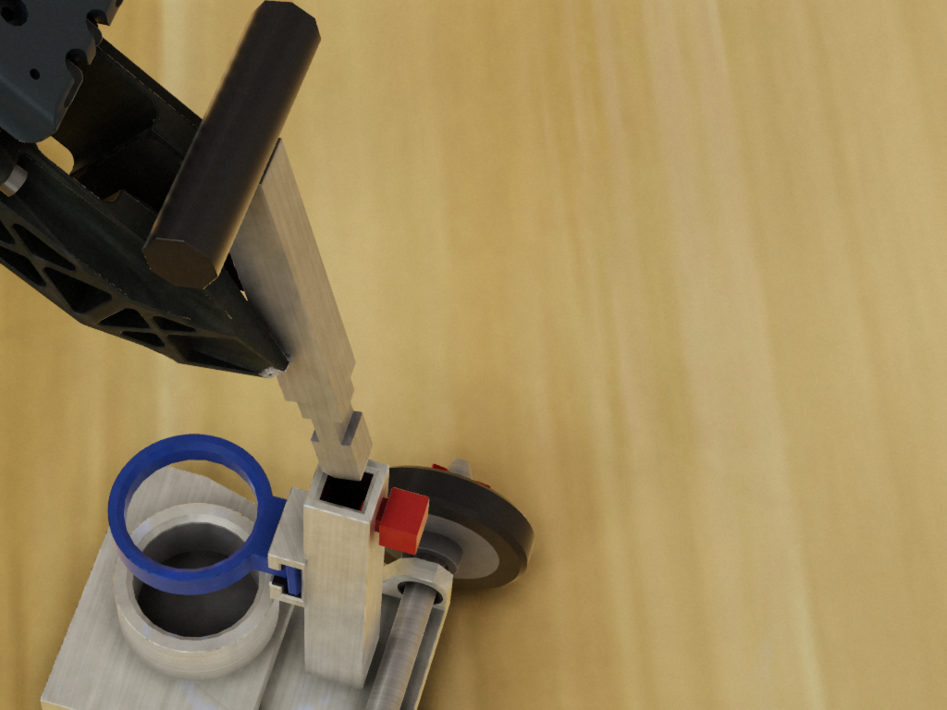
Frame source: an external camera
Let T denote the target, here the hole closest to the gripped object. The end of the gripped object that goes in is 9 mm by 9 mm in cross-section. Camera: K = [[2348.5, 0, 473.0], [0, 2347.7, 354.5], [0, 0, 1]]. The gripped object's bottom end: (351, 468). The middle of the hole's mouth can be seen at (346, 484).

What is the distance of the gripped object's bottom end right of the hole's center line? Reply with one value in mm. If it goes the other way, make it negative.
0.9
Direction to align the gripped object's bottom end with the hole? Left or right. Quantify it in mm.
Left, 0.9 mm
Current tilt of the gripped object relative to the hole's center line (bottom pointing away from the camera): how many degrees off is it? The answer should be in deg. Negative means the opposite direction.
-9
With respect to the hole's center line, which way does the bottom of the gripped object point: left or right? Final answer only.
Right
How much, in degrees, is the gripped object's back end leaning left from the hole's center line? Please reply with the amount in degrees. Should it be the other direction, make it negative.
13
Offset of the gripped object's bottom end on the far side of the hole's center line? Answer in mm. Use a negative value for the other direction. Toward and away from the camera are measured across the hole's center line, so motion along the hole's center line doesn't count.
2.5
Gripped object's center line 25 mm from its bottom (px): (326, 397)
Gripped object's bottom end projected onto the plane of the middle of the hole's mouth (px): (351, 474)
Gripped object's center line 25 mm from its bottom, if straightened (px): (353, 413)
